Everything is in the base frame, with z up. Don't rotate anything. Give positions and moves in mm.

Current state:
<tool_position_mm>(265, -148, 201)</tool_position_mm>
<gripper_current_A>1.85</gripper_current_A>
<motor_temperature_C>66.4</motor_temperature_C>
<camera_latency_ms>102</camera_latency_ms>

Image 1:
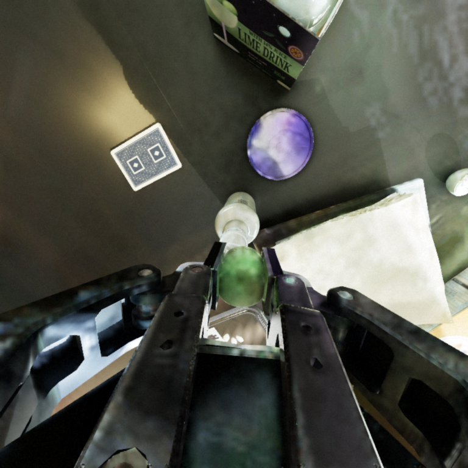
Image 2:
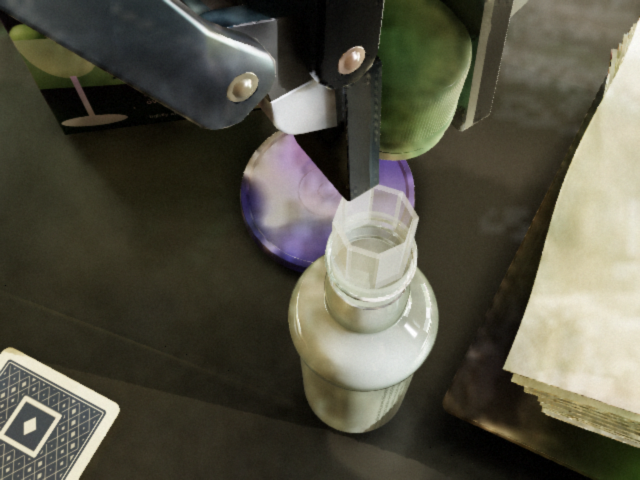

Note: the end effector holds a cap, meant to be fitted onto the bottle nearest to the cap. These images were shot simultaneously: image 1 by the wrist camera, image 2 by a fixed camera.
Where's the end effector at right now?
(265, -148, 201)
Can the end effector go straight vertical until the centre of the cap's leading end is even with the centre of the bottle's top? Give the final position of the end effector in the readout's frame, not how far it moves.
(265, -148, 174)
